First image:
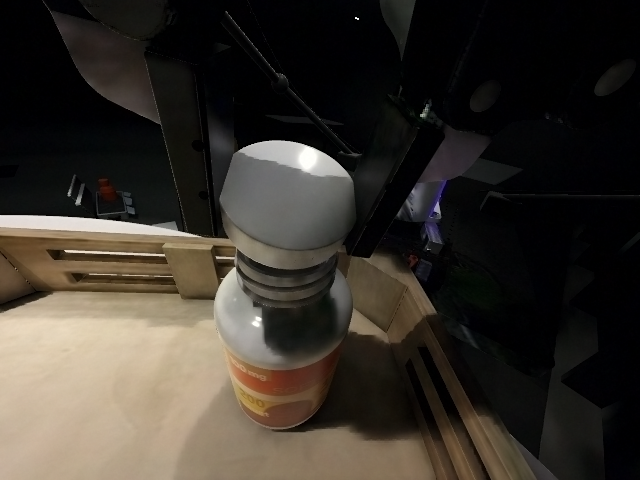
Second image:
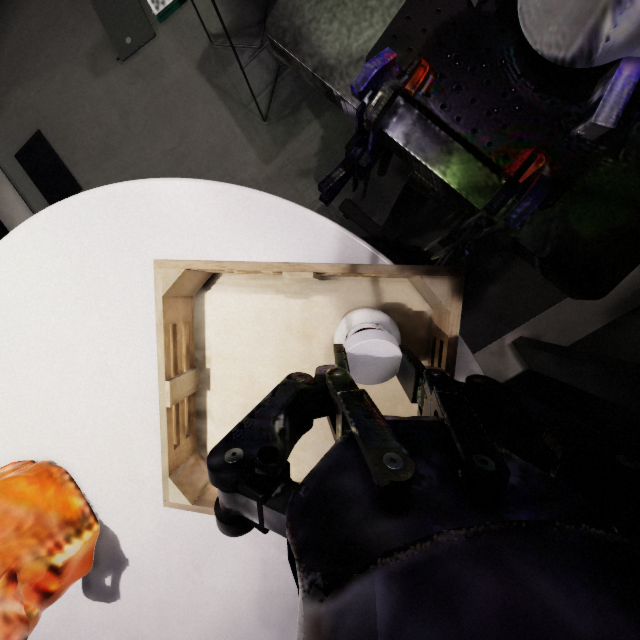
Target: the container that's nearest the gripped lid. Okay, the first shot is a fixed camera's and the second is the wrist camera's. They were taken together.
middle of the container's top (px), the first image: (287, 242)
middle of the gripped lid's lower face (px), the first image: (288, 211)
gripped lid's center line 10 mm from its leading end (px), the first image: (293, 190)
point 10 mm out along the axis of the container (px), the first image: (288, 218)
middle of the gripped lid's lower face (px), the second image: (369, 352)
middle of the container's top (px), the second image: (368, 348)
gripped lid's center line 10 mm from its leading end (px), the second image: (372, 362)
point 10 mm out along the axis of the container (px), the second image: (369, 351)
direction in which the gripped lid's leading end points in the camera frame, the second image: [0.01, -0.53, 0.85]
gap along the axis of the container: 13 mm
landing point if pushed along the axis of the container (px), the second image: (368, 348)
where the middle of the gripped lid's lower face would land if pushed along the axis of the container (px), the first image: (287, 243)

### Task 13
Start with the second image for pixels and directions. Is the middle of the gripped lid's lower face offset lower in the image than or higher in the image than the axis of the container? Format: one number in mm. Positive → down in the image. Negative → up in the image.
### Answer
0

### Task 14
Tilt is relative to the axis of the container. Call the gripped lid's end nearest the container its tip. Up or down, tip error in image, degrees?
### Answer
Up 25°

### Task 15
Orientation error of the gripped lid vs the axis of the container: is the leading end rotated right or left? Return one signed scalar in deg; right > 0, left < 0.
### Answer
-6

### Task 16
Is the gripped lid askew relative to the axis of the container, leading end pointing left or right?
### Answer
left
